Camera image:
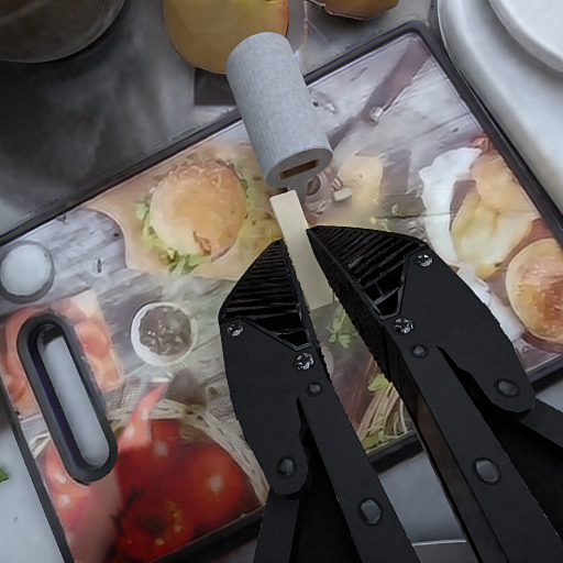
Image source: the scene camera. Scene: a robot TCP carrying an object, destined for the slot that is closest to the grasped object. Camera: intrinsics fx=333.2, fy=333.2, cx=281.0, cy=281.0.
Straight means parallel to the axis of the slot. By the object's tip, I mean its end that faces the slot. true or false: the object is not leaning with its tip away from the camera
true
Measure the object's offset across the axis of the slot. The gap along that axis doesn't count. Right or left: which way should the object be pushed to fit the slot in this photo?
It should be pushed to the right.
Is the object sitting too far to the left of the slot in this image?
Yes
